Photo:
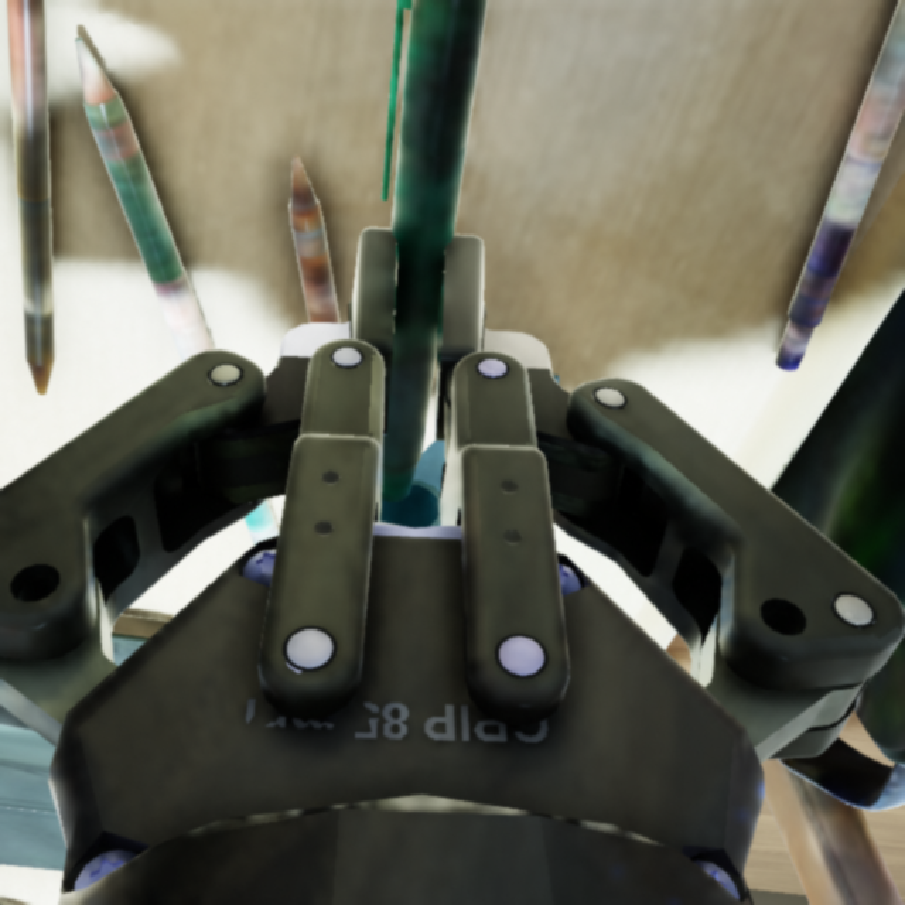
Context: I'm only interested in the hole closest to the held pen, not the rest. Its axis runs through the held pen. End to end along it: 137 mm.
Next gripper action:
Swing the held pen's tail end 8° left and 6° to the far side, pivoting on its leading end. Shift the held pen 2.4 mm right and 4.1 mm to the near side. Then push it straight in.
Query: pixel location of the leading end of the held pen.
(392, 488)
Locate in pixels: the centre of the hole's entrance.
(404, 509)
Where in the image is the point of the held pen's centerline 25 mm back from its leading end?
(400, 417)
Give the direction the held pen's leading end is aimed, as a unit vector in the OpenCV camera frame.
[-0.12, 0.66, 0.74]
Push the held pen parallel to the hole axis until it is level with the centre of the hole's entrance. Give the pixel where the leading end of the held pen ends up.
(393, 498)
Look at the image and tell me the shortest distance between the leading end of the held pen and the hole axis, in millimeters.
4.7
